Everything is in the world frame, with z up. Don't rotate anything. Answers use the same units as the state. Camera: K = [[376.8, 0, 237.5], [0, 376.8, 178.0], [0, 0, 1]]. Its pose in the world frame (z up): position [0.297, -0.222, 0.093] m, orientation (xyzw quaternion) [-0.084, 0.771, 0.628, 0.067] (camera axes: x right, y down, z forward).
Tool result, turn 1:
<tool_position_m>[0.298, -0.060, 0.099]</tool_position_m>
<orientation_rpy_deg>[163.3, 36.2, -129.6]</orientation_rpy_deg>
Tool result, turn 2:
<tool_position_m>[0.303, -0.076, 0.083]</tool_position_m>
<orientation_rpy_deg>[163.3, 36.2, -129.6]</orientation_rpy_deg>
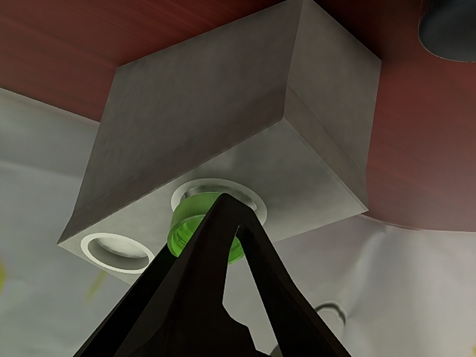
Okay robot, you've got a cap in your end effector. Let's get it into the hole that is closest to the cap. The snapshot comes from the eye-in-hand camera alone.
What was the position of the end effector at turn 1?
[0.298, -0.060, 0.099]

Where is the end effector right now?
[0.303, -0.076, 0.083]

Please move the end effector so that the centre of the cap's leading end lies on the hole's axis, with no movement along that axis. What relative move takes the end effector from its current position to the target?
[-0.002, 0.000, 0.000]

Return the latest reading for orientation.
[163.3, 36.2, -129.6]

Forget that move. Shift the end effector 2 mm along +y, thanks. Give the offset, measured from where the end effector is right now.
[0.000, 0.002, 0.000]
